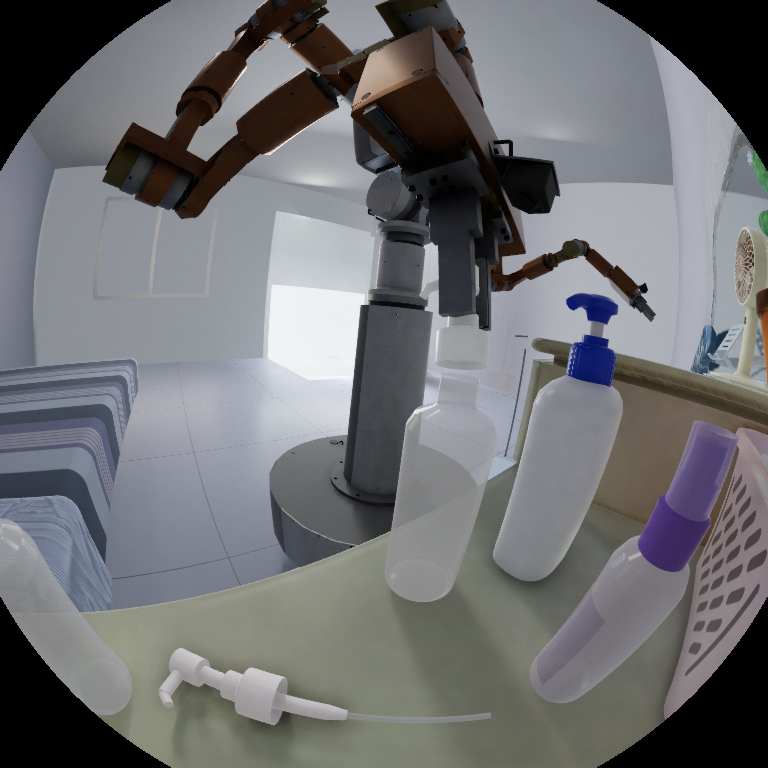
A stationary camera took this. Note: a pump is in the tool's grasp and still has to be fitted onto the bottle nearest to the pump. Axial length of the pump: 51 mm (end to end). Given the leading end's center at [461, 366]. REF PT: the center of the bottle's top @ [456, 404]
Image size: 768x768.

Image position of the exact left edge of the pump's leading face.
[435, 365]

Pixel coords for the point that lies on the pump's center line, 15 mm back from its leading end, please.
[462, 335]

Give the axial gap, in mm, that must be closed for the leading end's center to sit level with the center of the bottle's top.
18.6 mm

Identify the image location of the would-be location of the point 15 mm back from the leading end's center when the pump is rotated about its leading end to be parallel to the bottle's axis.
[466, 334]

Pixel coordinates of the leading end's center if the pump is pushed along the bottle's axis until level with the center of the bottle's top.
[455, 404]

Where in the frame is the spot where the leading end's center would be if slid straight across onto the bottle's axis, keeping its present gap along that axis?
[462, 366]

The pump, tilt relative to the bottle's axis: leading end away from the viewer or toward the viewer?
Toward

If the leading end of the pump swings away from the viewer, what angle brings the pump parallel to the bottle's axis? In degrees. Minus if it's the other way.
19
